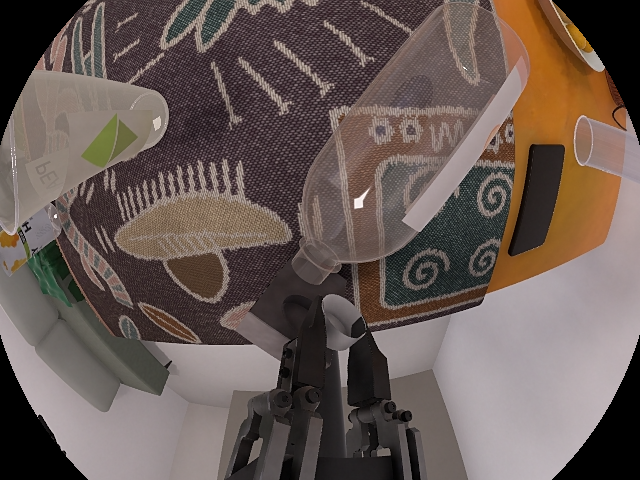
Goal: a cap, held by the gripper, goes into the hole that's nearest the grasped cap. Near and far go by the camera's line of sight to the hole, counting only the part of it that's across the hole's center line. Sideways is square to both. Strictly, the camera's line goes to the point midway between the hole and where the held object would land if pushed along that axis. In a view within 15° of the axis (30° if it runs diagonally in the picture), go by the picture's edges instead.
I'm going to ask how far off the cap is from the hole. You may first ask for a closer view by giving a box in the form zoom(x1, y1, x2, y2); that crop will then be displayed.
zoom(250, 270, 400, 420)
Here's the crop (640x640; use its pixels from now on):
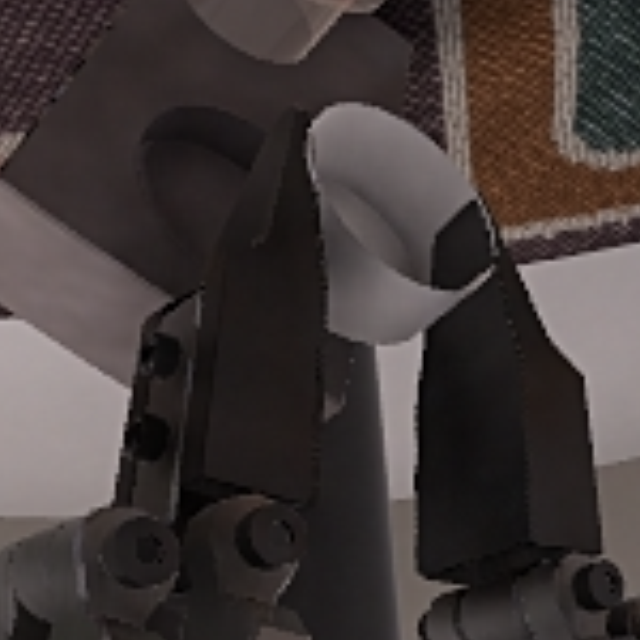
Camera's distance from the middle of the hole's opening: 15.1 cm
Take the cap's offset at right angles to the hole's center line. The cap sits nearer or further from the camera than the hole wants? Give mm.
Nearer, 2.1 mm.
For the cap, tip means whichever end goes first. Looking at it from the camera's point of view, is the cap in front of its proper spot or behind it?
front
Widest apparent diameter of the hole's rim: 232 px
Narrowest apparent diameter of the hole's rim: 144 px
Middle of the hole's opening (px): (240, 195)
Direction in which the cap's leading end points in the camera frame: [-0.57, 0.73, 0.36]
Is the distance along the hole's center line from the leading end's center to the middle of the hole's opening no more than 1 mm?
No
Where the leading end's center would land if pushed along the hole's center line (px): (311, 279)
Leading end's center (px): (339, 254)
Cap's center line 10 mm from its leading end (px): (382, 216)
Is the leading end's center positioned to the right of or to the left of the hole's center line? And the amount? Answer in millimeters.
Right, 16.6 mm
